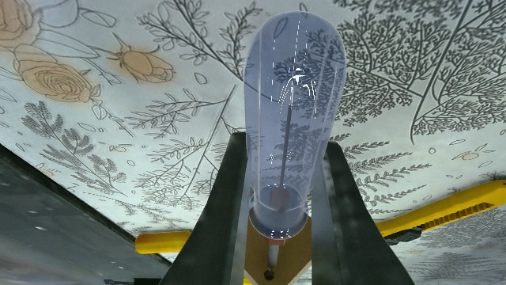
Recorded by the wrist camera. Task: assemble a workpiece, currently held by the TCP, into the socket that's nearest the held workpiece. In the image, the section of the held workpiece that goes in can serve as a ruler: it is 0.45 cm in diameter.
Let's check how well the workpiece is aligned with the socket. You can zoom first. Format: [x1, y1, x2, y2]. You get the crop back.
[230, 185, 330, 285]
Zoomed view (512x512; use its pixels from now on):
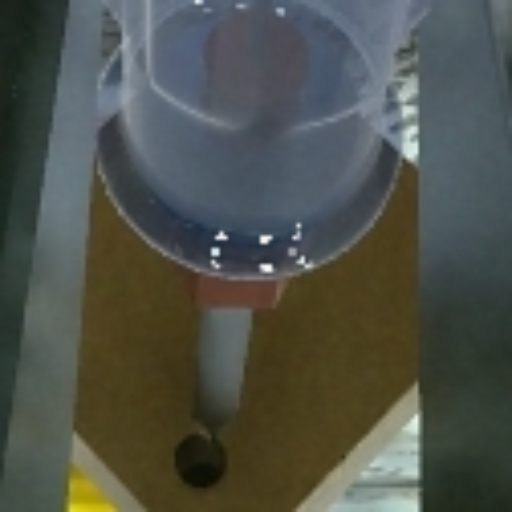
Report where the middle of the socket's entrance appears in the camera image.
(200, 460)
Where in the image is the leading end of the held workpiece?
(212, 428)
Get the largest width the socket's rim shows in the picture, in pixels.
55 px
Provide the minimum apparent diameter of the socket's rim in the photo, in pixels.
52 px
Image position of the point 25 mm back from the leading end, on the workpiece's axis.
(220, 361)
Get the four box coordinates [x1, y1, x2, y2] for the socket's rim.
[174, 432, 226, 488]
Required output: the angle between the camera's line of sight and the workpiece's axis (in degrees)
14.0°
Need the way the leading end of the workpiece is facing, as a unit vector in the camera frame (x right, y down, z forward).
[0.01, 0.54, 0.84]
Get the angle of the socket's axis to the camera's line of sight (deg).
9.5°
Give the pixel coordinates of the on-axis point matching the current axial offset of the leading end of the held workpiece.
(199, 449)
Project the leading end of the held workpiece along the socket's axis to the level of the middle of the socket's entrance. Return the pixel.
(213, 440)
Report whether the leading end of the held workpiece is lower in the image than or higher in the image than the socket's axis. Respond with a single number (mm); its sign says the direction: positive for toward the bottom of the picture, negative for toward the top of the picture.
-2.1
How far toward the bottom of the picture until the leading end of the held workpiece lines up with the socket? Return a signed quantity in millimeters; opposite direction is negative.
+2.1
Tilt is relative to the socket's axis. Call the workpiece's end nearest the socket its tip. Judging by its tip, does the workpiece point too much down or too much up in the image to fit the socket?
down
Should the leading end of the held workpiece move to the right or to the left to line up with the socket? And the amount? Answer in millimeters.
Left, 1.4 mm
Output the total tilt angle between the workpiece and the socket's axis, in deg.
4.0°
